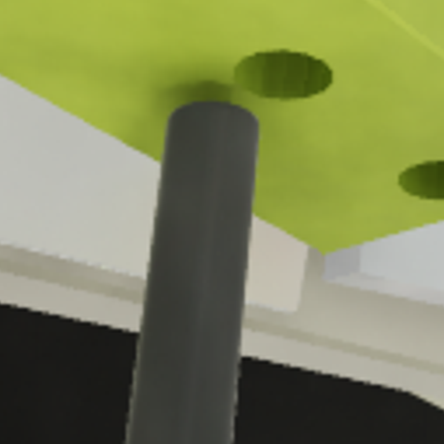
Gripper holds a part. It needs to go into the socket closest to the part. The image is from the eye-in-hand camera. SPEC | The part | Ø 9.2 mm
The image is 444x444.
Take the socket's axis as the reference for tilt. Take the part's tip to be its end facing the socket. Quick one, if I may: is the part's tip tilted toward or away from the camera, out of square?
Toward

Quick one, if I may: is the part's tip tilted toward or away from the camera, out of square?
Toward

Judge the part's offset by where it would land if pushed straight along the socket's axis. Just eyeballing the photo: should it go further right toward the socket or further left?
It should go further right.

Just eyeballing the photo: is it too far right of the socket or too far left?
It's too far left.

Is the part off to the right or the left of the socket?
It's off to the left.

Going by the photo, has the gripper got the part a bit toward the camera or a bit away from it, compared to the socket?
A bit away from the camera, 4.1 mm.

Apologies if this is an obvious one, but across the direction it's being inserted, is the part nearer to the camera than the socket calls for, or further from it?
further

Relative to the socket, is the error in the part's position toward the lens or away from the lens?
Away from the lens
